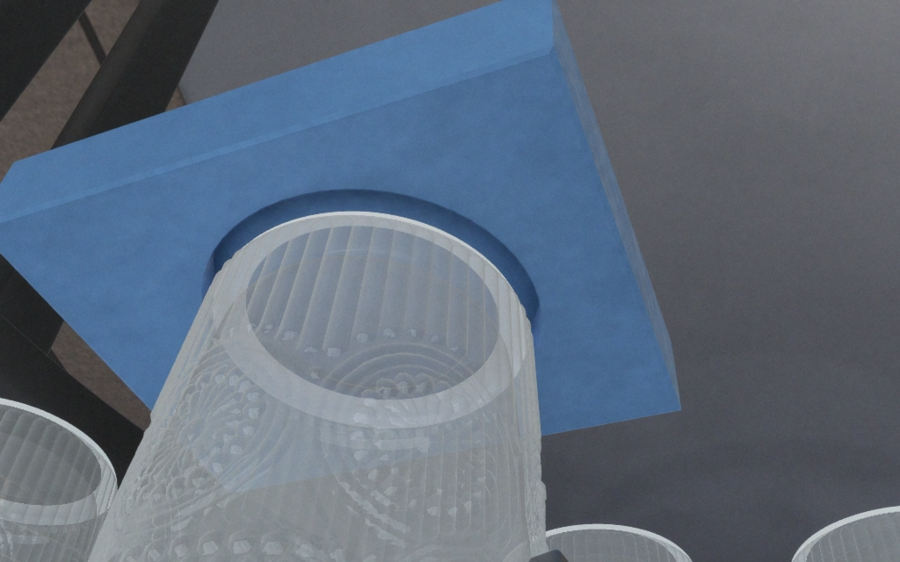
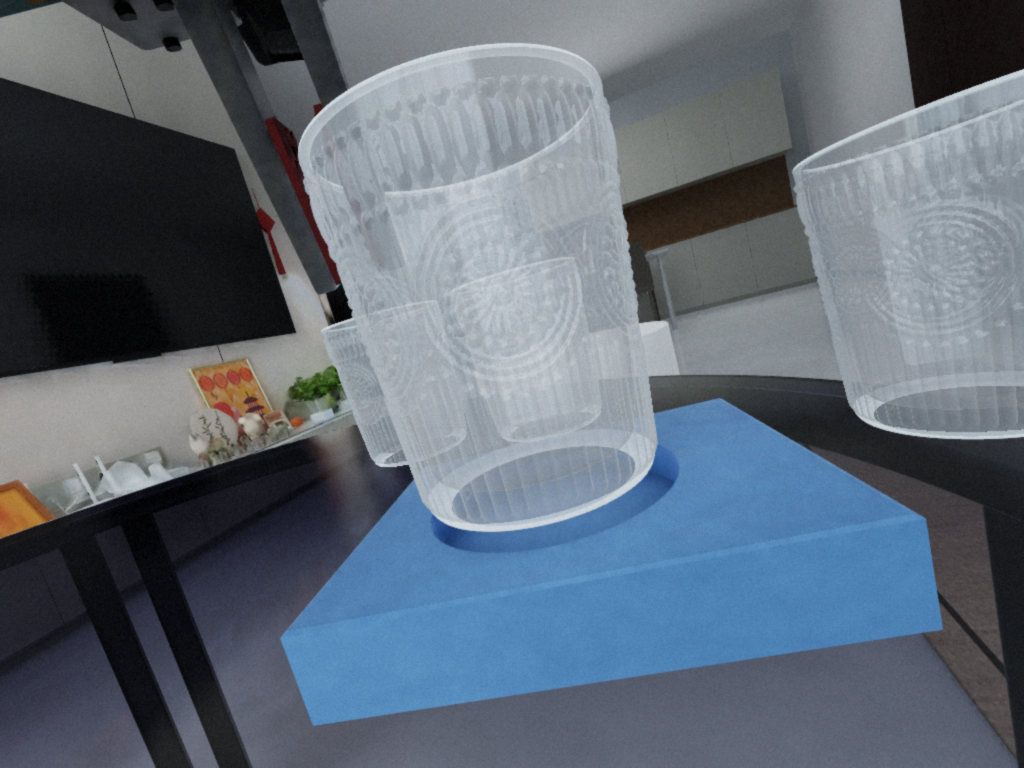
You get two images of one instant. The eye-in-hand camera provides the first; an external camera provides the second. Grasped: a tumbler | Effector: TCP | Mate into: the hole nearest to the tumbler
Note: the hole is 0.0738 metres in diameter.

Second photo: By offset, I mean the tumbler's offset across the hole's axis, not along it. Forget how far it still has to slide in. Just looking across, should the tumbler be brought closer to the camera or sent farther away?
farther away

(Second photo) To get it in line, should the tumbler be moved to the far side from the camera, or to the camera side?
To the far side from the camera, 2.6 mm.

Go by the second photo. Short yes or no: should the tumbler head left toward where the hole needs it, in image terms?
No
